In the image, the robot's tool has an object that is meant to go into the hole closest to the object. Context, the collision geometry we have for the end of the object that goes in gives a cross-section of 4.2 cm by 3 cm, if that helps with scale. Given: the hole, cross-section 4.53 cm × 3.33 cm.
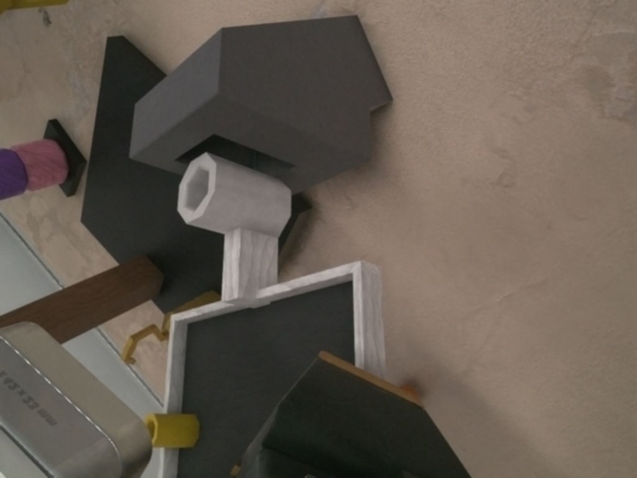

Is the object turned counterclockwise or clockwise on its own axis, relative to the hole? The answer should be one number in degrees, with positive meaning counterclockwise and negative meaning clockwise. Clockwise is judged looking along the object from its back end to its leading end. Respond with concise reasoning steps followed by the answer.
Across its leading end, its midline runs from [198, 156] to [271, 183]
Matched to the hole, that would run from [197, 156] to [272, 183]
So it's rolled about 1° clockwise
Final answer: -1
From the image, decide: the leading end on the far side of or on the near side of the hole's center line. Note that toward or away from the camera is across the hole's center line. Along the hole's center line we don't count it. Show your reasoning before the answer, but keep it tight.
Leading end at [236, 170], hole at [235, 163]
Gap along the axis ≈ 1.7 mm
Pushed straight in, it lands at [236, 167]
Its miss has a component of 4.4 px to the far side
Scale that way ≈ 0.94 px/mm
Offset = 4.4 / 0.94 = 4.7 mm
Final answer: Far side
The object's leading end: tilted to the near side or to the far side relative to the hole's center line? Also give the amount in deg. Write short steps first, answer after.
If it were straight, the object would be seen about 65° from end-on
It's seen about 64° from end-on
Its back end leans 65 - 64 = 1° to the near side, so its leading end points to the far side
Final answer: Far side, 1°
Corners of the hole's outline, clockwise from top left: [173, 160], [213, 133], [296, 165], [253, 187]
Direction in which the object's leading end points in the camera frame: [0.00, -0.95, 0.33]
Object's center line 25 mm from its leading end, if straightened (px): [234, 220]
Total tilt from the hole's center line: 0°
